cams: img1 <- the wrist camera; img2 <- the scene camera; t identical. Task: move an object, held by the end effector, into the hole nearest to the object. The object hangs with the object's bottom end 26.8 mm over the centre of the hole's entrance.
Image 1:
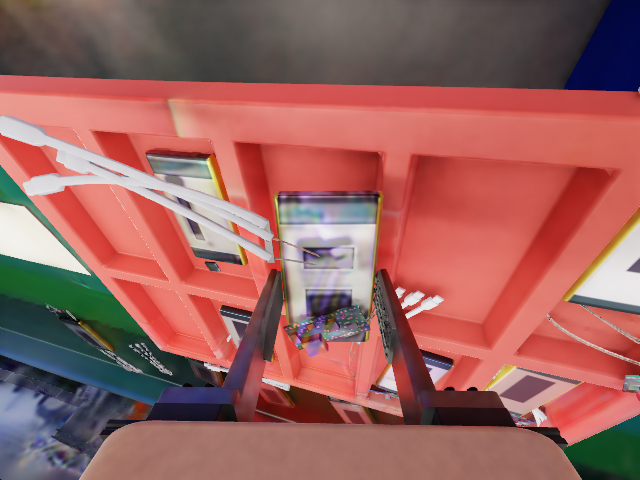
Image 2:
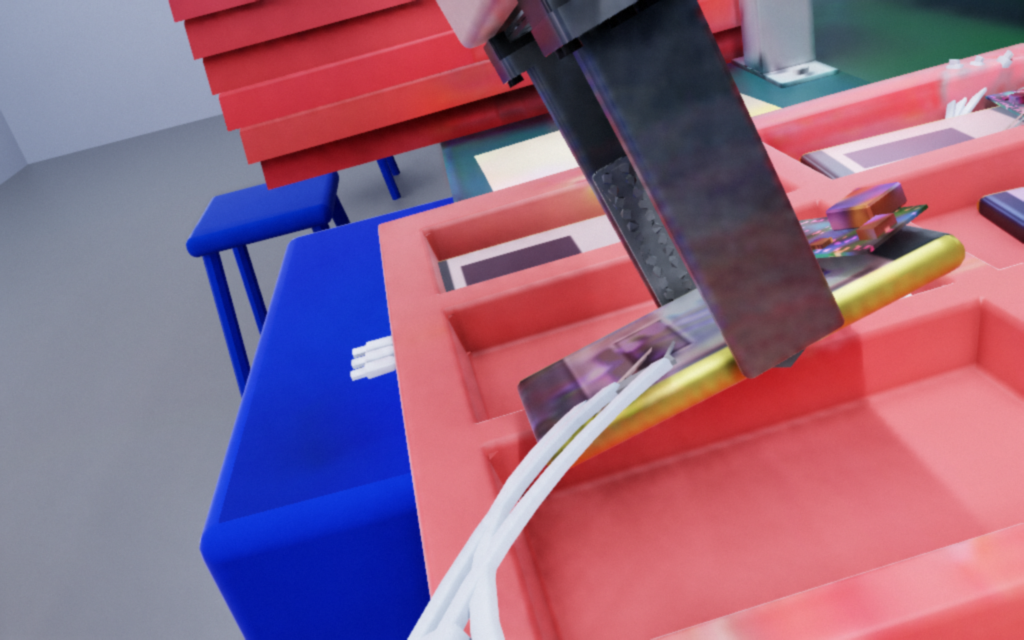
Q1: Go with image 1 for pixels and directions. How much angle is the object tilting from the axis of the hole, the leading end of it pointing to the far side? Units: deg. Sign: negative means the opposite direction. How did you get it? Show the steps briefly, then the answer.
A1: Leading end at (328, 271)
20 mm back along its center line: (328, 292)
If it were straight, that would be at (320, 296)
The difference has a component of 5.1 px to the near side
At about 0.99 px/mm, that's 5.1 / 0.99 = 5.2 mm
Its tail end leans asin(5.2 / 20) = 15° that way, so its leading end points to the far side
=> 15

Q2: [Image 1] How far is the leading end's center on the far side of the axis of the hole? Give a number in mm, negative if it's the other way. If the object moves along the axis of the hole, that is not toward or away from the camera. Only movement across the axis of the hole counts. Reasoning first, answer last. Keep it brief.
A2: Image 1: leading end at (328, 271), hole at (313, 252)
Image 2: leading end at (722, 346), hole at (807, 449)
Let g be the gap along the axis, d the offset away from image 1's camera, and s the offset to the right in image 1
s ≈ 14.4 mm
In image 1 it looks 7.9 mm out along the axis: 0.75 g + 0.66 d - 0.03 s = 7.9
In image 2 it looks -19.6 mm across the axis (right is positive): 0.99 d - 0.15 s = -19.6
Solving: g = 26.6 mm, d = -17.6 mm
=> -17.6

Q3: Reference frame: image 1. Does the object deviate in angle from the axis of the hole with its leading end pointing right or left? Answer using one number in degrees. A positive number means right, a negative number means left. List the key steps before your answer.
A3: Leading end at (328, 271)
20 mm back along its center line: (328, 292)
If it were straight, that would be at (320, 296)
The difference has a component of 6.0 px right
At about 1.7 px/mm, that's 6.0 / 1.7 = 3.5 mm
Its tail end leans asin(3.5 / 20) = 10° that way, so its leading end points left
=> -10

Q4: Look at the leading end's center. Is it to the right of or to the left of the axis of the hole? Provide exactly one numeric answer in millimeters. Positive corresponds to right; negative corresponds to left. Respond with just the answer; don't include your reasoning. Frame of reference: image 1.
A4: 14.4
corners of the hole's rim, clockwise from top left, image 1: (233, 140), (385, 152), (365, 324), (275, 305)
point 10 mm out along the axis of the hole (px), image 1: (309, 261)
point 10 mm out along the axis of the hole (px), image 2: (804, 419)
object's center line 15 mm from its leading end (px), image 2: (701, 299)
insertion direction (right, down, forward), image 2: [0.22, 0.86, 0.46]
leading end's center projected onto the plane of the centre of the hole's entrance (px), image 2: (732, 426)
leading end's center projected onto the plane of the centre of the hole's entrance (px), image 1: (337, 243)

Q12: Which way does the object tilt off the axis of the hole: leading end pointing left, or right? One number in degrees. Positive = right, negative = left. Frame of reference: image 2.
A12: 16

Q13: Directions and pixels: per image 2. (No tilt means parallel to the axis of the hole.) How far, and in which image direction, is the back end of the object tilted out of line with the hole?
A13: 16° to the left

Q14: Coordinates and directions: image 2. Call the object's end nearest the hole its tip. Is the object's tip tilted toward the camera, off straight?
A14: Yes.
